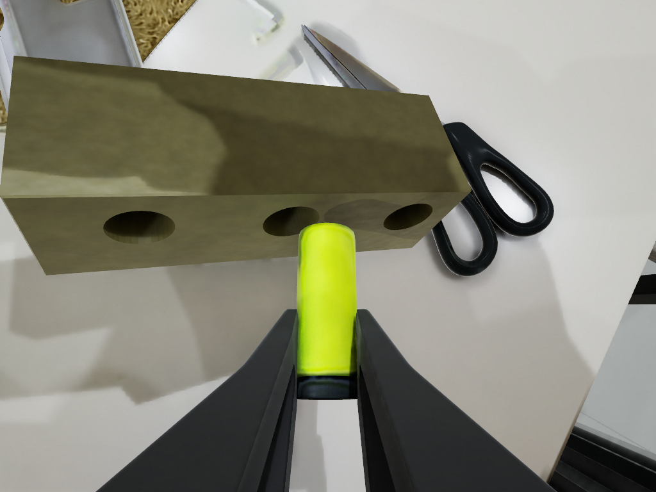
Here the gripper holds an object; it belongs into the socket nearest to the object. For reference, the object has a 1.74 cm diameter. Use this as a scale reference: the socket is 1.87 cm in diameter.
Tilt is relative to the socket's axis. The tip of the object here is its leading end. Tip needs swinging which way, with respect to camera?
Away from the camera.
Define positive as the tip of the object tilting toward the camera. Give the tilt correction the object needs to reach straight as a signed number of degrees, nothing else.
-2.8
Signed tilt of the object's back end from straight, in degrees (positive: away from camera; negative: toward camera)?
+2.8°
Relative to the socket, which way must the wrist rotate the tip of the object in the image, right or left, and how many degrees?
Left, 13.7 degrees
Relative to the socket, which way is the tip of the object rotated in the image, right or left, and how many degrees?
Right, 13.7 degrees
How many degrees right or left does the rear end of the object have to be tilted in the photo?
13.7° right.
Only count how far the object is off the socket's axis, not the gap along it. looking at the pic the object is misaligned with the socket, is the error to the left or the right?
to the right
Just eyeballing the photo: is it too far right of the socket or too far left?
It's too far right.
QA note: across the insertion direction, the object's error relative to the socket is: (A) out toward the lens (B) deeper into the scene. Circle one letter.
A
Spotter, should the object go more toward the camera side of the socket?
No
